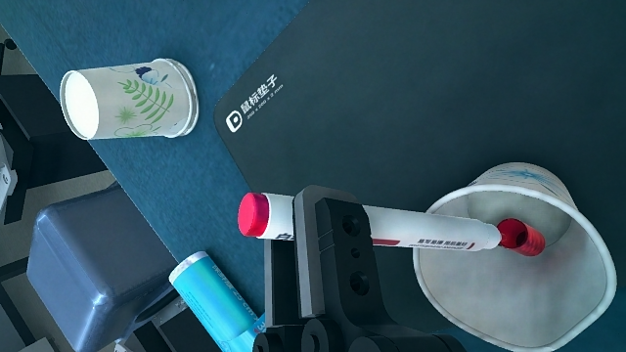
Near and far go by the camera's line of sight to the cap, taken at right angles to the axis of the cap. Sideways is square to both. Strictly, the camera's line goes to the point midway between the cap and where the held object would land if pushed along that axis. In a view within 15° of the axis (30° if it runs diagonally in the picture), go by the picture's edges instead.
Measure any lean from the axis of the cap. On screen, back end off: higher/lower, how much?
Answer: Lower, 11°
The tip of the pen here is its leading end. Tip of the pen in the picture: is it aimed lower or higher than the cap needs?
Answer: higher
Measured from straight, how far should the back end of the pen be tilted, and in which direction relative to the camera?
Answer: 8°, toward the camera
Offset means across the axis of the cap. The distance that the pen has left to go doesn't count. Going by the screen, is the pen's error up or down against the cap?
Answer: The error is down on the screen.
